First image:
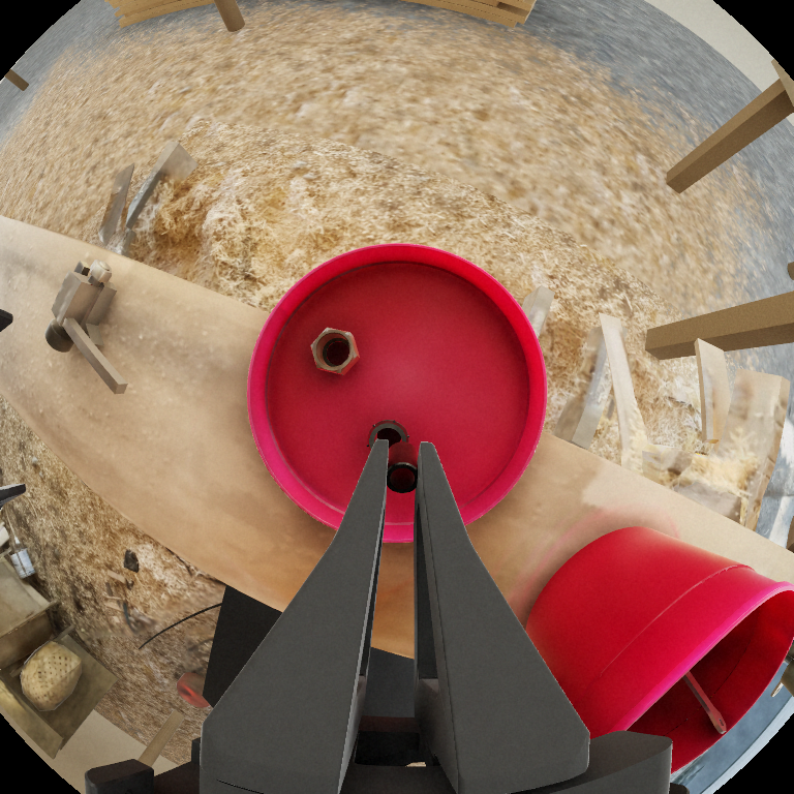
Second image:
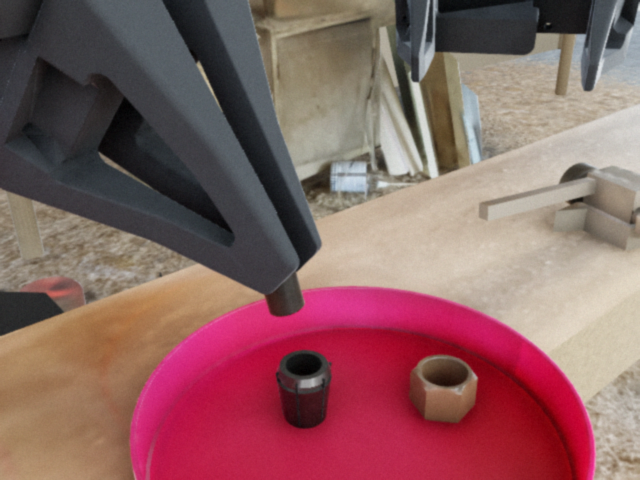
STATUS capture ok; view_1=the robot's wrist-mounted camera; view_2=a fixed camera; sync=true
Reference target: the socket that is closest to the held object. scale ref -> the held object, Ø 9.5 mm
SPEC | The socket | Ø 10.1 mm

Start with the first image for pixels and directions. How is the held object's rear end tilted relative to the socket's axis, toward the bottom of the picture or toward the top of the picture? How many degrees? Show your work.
Leading end at (402, 455)
10 mm back along its center line: (402, 470)
If it were straight, that would be at (402, 461)
The difference has a component of 8.9 px toward the bottom of the picture
At about 3.49 px/mm, that's 8.9 / 3.49 = 2.6 mm
Its rear end leans asin(2.6 / 10) = 15° that way, so its leading end points toward the top of the picture
=> 15° down
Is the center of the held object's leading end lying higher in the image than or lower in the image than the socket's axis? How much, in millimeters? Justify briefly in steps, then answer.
Leading end at (402, 455), socket at (387, 441)
Gap along the axis ≈ 20.9 mm
Pushed straight in, it lands at (401, 445)
Its miss has a component of 4.0 px toward the bottom of the picture
Scale that way ≈ 2.71 px/mm
Offset = 4.0 / 2.71 = 1.5 mm
=> 1.5 mm lower
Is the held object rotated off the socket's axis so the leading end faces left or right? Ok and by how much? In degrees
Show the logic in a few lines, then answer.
Leading end at (402, 455)
10 mm back along its center line: (402, 470)
If it were straight, that would be at (402, 461)
The difference has a component of 0.3 px left
At about 3.59 px/mm, that's 0.3 / 3.59 = 0.1 mm
Its rear end leans asin(0.1 / 10) = 1° that way, so its leading end points right
=> 1° right
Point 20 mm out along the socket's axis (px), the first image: (385, 450)
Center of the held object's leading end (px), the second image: (287, 308)
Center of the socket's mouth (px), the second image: (303, 364)
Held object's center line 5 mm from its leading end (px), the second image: (282, 291)
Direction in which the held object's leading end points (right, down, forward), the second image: [0.24, 0.92, 0.32]
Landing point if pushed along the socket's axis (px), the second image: (290, 373)
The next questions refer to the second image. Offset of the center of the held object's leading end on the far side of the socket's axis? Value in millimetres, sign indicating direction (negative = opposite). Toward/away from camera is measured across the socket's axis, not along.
-3.7
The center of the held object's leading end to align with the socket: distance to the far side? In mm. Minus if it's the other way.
3.7
